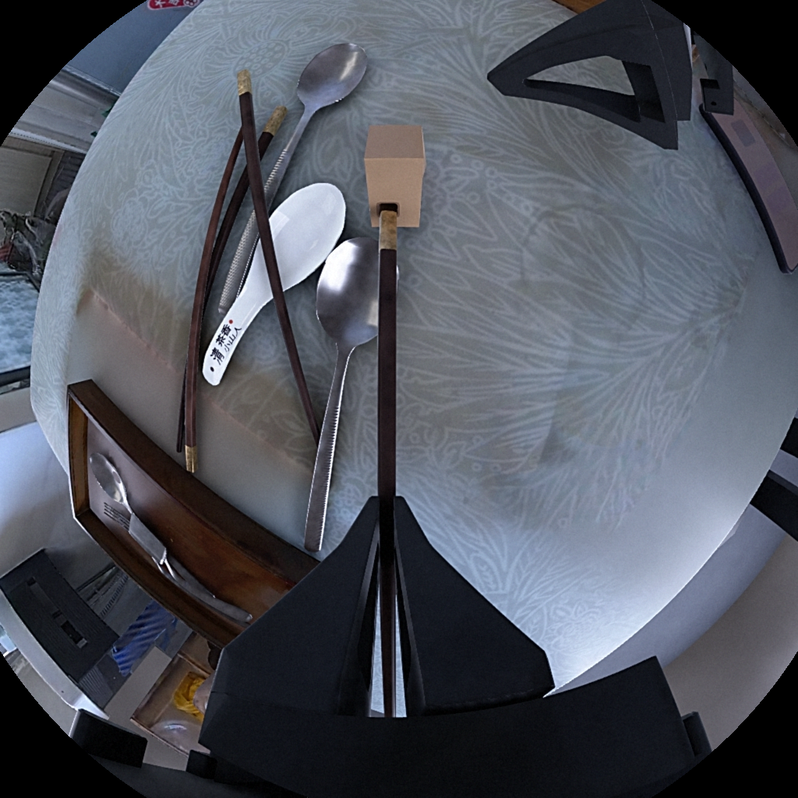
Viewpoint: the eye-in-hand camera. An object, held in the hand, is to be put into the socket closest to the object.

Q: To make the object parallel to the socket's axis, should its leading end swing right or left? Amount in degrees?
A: Right, 1.4°
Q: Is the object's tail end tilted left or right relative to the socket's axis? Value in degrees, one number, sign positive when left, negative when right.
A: -1.4
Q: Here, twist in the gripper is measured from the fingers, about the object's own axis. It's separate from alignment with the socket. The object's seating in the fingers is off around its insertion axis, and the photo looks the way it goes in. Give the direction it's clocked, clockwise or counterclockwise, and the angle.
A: clockwise, 8.0°
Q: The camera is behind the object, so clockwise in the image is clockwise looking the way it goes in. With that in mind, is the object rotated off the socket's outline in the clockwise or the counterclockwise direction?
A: It's rotated off in the clockwise direction.
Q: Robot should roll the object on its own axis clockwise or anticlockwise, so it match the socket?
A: anticlockwise
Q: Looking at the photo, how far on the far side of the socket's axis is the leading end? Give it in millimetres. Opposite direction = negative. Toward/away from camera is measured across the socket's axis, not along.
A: 0.3
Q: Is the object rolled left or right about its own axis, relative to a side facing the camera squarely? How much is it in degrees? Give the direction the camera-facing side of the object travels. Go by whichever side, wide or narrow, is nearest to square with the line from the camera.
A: Right, 7.2°
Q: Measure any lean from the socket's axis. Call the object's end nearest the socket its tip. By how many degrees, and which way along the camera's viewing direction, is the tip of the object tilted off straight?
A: 3.5° toward the camera
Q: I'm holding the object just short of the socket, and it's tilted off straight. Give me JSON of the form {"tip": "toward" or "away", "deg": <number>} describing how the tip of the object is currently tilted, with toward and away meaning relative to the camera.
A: {"tip": "toward", "deg": 3.5}
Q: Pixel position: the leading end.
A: [388, 214]
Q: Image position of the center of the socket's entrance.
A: [388, 209]
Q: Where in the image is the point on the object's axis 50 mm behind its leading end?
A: [387, 314]
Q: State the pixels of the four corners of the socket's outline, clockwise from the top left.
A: [377, 203], [397, 203], [397, 216], [378, 216]
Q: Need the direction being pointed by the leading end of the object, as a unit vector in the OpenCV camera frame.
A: [0.00, -0.99, 0.16]
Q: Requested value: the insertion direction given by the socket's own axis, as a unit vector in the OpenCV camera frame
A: [0.02, -0.97, 0.22]
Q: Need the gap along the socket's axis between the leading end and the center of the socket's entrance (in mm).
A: 2.7 mm
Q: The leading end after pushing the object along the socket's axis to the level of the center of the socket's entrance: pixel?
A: [388, 210]
